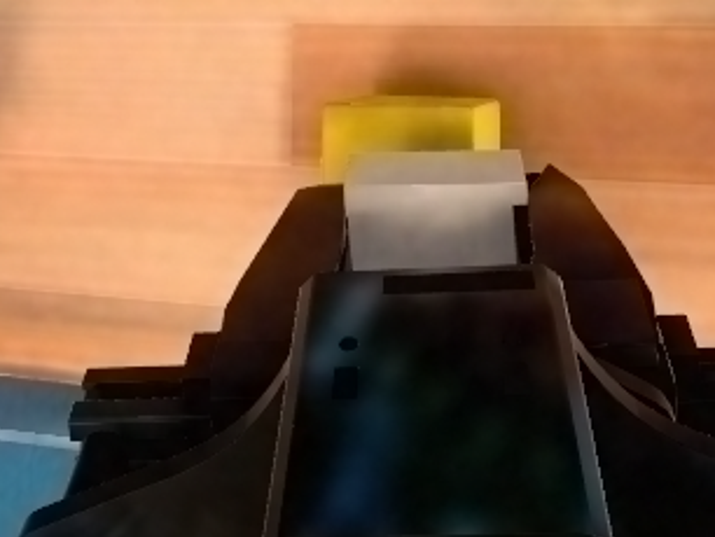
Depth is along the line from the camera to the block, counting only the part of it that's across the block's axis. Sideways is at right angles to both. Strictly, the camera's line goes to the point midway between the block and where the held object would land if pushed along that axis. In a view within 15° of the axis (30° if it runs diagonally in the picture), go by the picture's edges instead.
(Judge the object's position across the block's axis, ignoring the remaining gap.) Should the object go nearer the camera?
No

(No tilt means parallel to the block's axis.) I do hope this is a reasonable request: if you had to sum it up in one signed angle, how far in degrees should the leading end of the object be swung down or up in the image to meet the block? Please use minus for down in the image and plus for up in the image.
-20°

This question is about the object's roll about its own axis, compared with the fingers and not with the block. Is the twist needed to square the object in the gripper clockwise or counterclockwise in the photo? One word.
counterclockwise

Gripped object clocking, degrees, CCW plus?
-2°

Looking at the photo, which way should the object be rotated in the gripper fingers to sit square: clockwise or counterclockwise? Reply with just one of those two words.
counterclockwise

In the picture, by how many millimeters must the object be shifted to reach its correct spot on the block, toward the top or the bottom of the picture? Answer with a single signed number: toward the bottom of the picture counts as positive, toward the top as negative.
-10.4 mm
